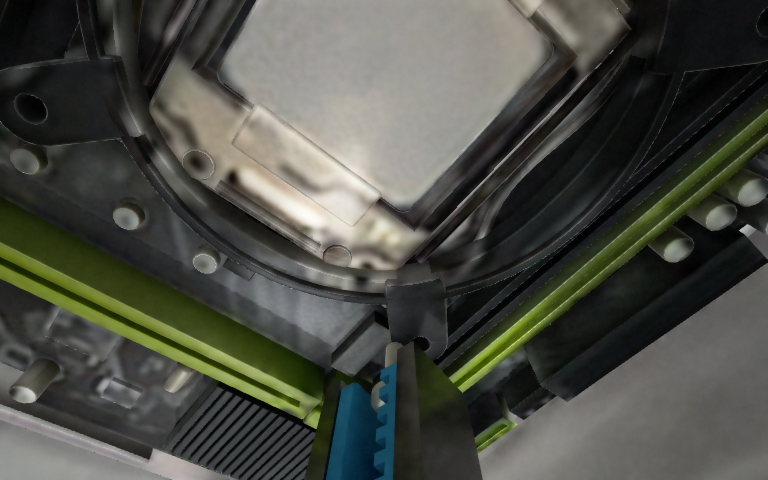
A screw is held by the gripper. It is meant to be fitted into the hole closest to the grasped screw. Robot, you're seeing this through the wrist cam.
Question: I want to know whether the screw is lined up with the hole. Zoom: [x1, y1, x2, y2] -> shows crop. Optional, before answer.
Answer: [340, 290, 470, 420]
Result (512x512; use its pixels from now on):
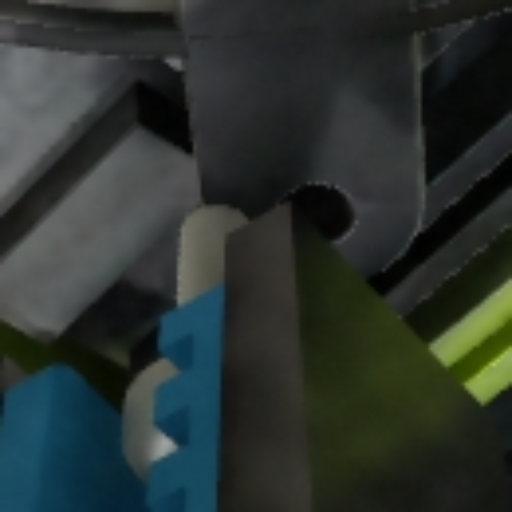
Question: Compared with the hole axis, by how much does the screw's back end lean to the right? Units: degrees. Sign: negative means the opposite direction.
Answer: -5
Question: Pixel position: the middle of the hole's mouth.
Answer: [314, 216]
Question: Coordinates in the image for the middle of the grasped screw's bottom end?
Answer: [217, 227]
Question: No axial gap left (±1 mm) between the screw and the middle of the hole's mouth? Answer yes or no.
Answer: yes
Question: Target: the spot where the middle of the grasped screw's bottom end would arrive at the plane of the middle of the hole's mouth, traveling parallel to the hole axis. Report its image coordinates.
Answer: [217, 221]
